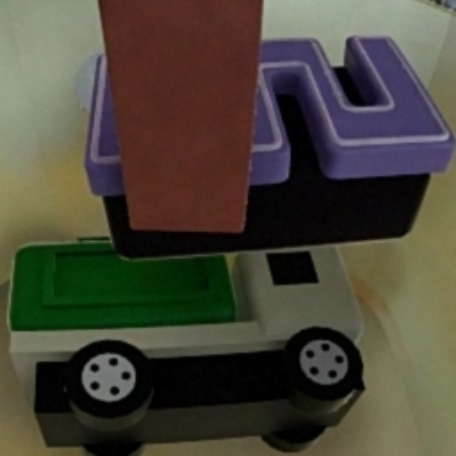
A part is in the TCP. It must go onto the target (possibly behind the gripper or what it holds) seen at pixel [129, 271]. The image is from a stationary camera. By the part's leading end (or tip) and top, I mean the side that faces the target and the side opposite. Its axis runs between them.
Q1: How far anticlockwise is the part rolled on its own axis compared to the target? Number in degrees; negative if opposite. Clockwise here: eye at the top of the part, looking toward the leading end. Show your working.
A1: Across its leading end, its midline runs from (120, 204) to (386, 184)
Matched to the target, that would run from (120, 211) to (384, 178)
So it's rolled about 4° clockwise
Answer: -4

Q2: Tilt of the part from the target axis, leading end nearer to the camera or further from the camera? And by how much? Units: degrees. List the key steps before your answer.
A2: Leading end at (257, 194)
20 mm back along its center line: (260, 124)
If it were straight, that would be at (272, 124)
The difference has a component of 1.5 px nearer to the camera
At about 2.9 px/mm, that's 1.5 / 2.9 = 0.5 mm
Its top leans asin(0.5 / 20) = 1° that way, so its leading end points further from the camera
Answer: further, 1°

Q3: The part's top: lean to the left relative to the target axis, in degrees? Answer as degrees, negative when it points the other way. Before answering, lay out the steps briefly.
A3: Leading end at (257, 194)
20 mm back along its center line: (260, 124)
If it were straight, that would be at (272, 124)
The difference has a component of 12.3 px to the left
At about 4.83 px/mm, that's 12.3 / 4.83 = 2.5 mm
Its top leans asin(2.5 / 20) = 7° that way, so its leading end points to the right
Answer: +7

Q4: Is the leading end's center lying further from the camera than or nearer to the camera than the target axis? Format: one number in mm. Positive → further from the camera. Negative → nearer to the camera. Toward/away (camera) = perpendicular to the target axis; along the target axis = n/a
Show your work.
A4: Leading end at (257, 194), target at (129, 271)
Gap along the axis ≈ 26.3 mm
Pushed straight on, it lands at (240, 266)
Its miss has a component of 18.6 px further from the camera
Scale that way ≈ 3.02 px/mm
Offset = 18.6 / 3.02 = 6.2 mm
Answer: +6.2
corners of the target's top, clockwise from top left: (44, 244), (211, 238), (222, 299), (40, 306)
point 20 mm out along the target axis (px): (129, 217)
